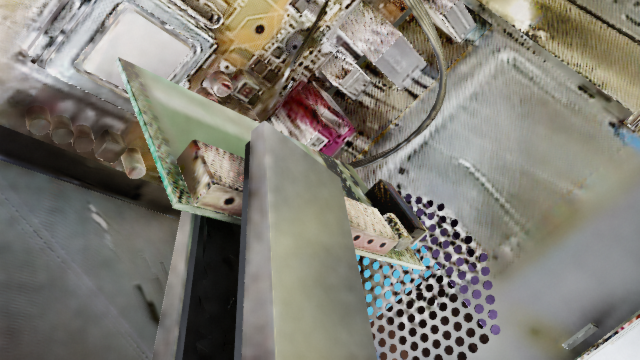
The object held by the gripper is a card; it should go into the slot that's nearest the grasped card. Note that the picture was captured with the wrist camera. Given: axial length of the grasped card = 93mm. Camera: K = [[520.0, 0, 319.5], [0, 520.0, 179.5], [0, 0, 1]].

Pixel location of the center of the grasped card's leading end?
(392, 206)
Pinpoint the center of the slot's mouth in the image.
(450, 219)
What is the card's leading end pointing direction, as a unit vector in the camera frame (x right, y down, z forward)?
[0.62, 0.25, 0.75]
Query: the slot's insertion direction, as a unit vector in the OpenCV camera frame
[0.57, 0.31, 0.76]
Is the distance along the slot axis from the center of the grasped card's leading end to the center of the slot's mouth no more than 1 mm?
No
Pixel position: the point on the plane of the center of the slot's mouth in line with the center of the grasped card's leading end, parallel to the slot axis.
(464, 249)
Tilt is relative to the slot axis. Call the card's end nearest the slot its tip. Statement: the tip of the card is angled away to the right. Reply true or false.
true
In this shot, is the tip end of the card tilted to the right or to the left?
It's tilted to the right.
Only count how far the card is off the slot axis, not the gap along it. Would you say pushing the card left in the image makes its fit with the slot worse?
No
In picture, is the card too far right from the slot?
Yes
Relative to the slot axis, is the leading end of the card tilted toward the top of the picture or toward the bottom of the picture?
Up
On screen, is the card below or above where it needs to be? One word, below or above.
below
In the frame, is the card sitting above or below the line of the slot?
Below
